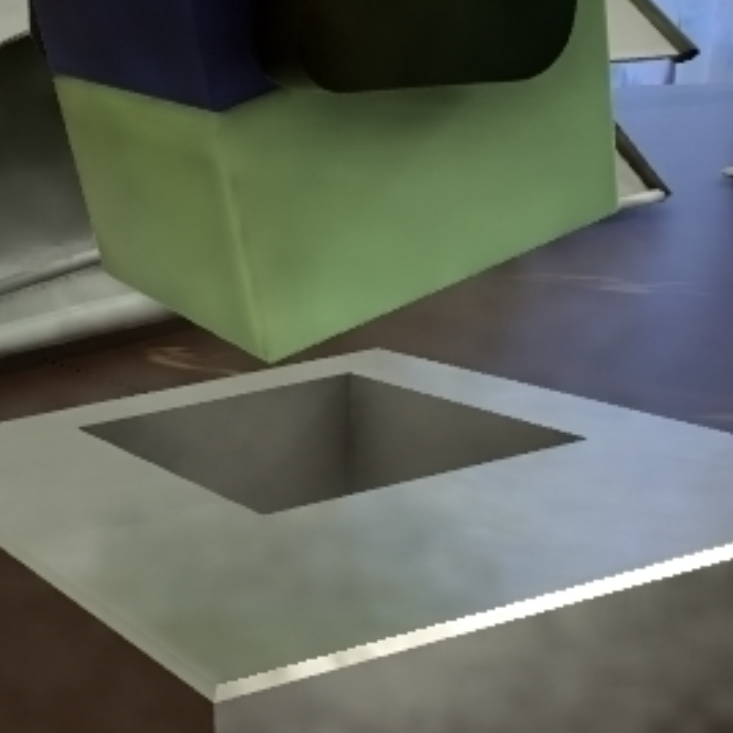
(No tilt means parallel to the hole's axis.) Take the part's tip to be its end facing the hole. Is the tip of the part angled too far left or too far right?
Too far right
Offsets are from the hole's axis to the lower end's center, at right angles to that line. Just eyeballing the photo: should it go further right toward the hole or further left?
It should go further left.
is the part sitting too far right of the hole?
yes
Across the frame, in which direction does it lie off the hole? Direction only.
right
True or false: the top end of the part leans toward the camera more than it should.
True
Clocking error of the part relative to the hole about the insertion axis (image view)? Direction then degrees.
CW 5 deg
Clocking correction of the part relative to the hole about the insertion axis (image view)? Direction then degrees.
CCW 5 deg
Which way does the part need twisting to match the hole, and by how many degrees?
Counterclockwise, 5°
